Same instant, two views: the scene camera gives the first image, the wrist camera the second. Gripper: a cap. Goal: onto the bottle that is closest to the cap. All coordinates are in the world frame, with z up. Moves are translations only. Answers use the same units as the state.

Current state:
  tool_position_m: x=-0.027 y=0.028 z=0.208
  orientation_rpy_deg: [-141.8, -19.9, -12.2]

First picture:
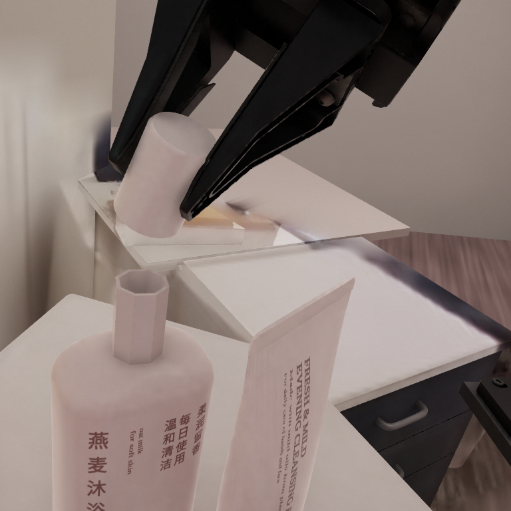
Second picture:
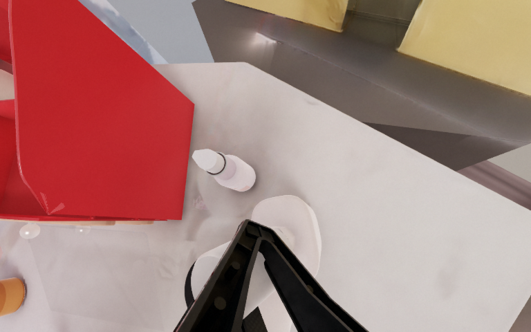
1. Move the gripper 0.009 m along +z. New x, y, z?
x=-0.027 y=0.028 z=0.217

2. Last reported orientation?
[-141.8, -19.9, -12.2]
